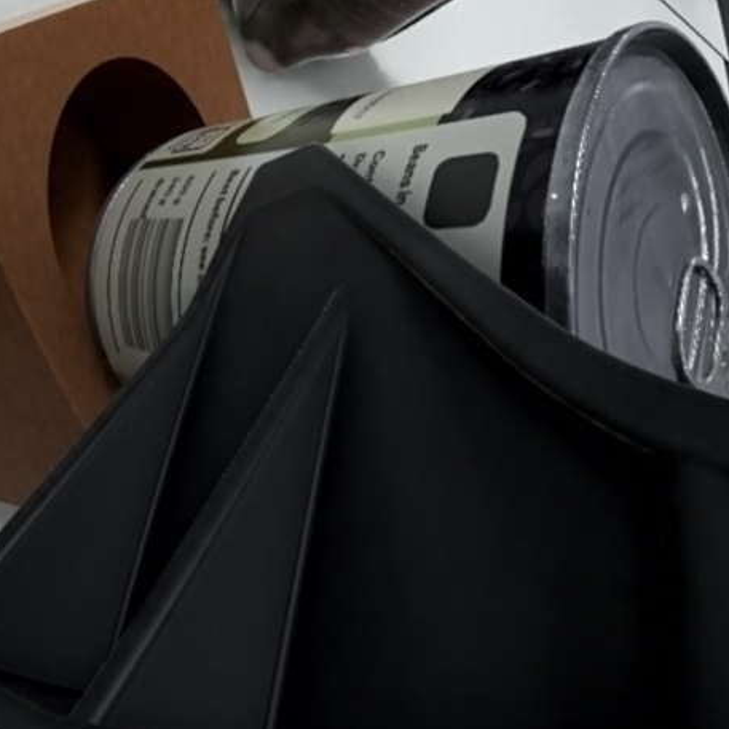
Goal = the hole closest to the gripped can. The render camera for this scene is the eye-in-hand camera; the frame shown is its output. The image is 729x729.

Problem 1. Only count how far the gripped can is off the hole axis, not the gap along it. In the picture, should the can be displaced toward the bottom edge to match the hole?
No
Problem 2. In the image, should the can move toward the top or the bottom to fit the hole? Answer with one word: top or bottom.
top
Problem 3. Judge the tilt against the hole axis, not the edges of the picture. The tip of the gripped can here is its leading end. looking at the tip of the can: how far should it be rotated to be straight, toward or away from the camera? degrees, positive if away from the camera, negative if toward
-25°
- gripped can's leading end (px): (227, 287)
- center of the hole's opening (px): (153, 210)
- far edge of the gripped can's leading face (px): (341, 273)
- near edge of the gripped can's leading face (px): (84, 297)
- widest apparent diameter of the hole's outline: 312 px
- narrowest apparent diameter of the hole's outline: 179 px
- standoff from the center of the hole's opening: 17 mm
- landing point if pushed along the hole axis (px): (165, 290)
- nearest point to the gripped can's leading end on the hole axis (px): (215, 204)
